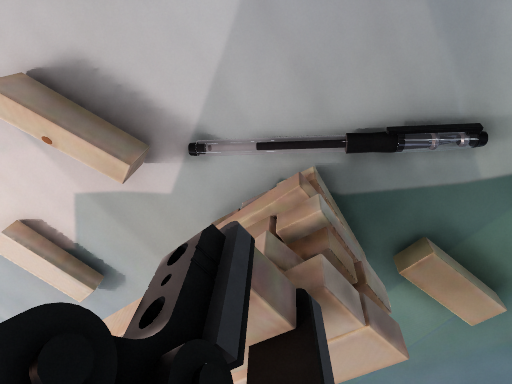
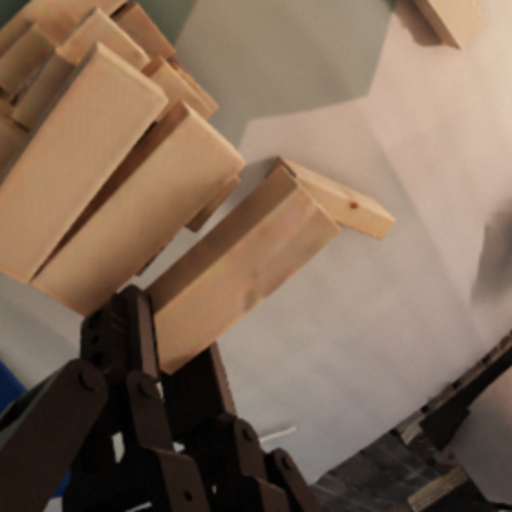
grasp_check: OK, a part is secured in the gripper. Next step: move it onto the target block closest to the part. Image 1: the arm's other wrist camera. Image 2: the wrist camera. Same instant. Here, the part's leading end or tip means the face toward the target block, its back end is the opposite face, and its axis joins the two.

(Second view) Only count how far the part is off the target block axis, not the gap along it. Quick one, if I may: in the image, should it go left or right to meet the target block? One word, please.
left
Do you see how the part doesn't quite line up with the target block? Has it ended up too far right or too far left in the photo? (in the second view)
It's ended up too far right.
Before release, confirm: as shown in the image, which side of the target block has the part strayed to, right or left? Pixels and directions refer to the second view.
Right
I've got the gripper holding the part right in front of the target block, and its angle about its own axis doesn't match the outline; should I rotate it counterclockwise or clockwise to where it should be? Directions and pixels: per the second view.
Rotate it 2° counterclockwise.
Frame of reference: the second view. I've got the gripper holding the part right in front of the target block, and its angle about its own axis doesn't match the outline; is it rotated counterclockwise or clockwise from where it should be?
It's rotated 2° clockwise from where it should be.
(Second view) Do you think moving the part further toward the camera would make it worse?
No
